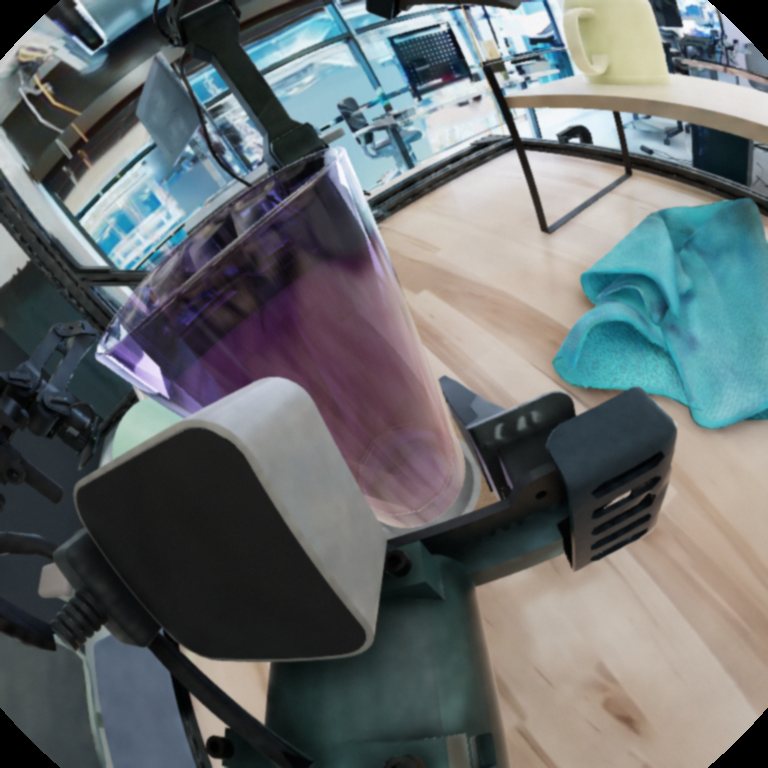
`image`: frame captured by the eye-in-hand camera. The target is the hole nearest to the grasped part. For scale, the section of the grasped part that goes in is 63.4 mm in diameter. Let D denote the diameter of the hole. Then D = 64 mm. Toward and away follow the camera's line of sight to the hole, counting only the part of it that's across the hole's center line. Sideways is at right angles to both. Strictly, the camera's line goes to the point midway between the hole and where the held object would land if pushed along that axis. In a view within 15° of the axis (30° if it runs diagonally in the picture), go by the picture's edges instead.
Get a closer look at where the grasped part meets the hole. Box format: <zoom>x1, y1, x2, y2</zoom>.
<zoom>130, 150, 570, 590</zoom>
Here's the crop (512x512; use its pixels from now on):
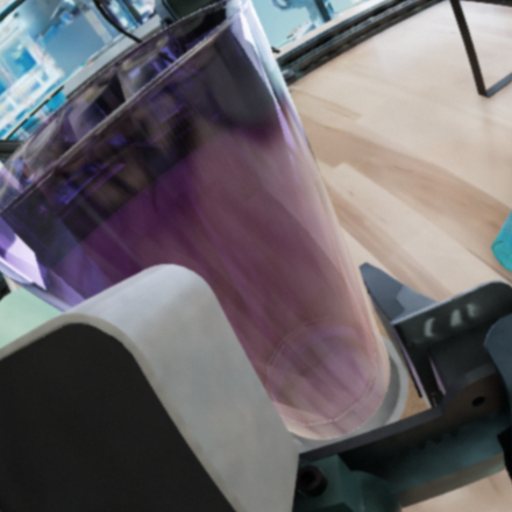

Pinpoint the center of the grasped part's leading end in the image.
[328, 379]

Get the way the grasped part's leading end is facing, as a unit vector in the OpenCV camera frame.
[0.42, 0.59, 0.68]

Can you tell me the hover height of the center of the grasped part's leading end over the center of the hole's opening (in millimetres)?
7.2 mm

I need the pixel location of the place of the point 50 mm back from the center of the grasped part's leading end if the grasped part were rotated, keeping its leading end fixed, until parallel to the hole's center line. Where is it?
[282, 329]

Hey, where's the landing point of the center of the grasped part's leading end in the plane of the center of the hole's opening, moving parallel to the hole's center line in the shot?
[333, 384]

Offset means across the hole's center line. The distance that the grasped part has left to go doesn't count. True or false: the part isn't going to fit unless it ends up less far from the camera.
True

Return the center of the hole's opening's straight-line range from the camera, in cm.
20.2 cm

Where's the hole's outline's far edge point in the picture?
[301, 352]

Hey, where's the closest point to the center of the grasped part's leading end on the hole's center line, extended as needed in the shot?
[331, 384]

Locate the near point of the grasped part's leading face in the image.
[368, 421]

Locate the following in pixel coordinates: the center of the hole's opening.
[336, 390]

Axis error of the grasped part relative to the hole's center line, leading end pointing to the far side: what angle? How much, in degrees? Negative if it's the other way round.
0
